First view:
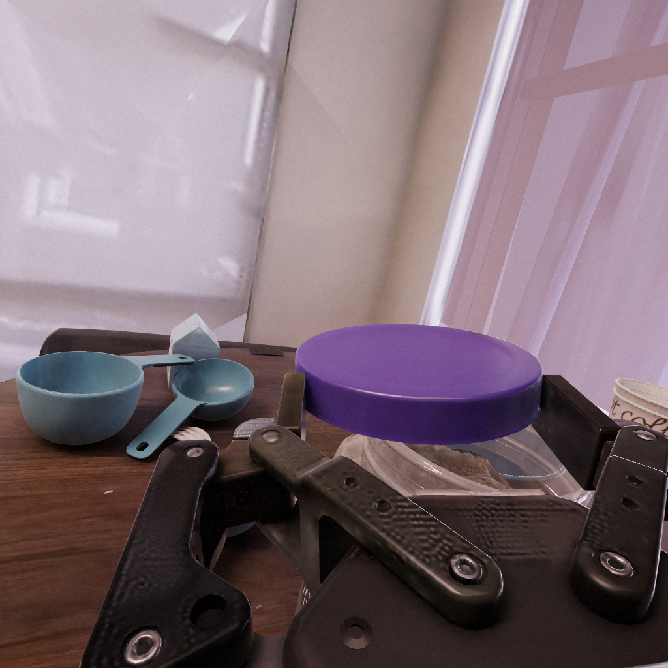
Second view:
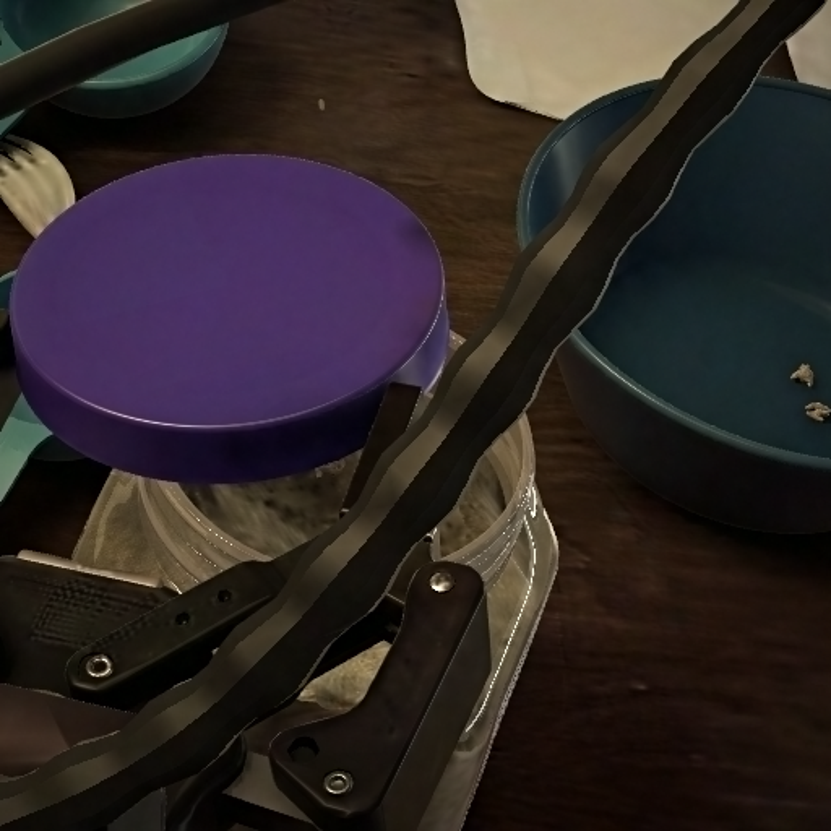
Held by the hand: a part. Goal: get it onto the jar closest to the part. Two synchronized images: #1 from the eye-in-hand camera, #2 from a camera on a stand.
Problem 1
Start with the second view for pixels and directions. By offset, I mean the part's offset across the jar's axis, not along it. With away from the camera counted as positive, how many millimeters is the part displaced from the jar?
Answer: 12 mm
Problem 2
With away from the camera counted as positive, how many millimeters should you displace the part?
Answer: -12 mm
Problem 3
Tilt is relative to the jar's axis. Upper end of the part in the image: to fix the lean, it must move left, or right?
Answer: right
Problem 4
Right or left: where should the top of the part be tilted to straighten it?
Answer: right
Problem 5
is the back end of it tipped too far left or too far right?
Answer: left
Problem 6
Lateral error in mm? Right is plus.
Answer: -28 mm
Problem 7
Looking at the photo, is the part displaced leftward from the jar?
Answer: Yes
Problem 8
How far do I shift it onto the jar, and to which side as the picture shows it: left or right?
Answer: 28 mm to the right
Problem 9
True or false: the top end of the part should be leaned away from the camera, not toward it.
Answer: False
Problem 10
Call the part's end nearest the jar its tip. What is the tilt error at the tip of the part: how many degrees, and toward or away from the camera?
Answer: 3° toward the camera
